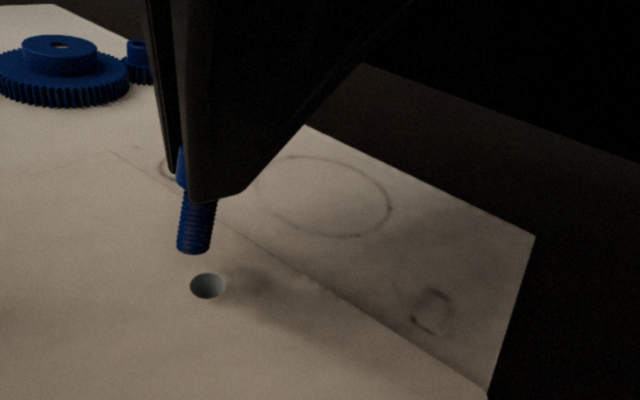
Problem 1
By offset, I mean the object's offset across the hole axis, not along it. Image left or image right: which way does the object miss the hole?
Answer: Image left
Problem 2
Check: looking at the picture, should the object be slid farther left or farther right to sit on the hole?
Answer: Farther right
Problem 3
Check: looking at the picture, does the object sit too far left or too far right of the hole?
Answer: Too far left
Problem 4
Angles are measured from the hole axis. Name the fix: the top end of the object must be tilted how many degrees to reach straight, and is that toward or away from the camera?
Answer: 12 degrees toward the camera
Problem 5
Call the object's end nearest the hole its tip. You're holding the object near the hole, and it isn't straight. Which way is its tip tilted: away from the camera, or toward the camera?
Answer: toward
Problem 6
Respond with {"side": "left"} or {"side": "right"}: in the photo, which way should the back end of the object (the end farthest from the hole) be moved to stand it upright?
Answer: {"side": "left"}
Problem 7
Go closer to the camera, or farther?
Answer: Farther.
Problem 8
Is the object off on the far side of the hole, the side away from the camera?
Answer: No
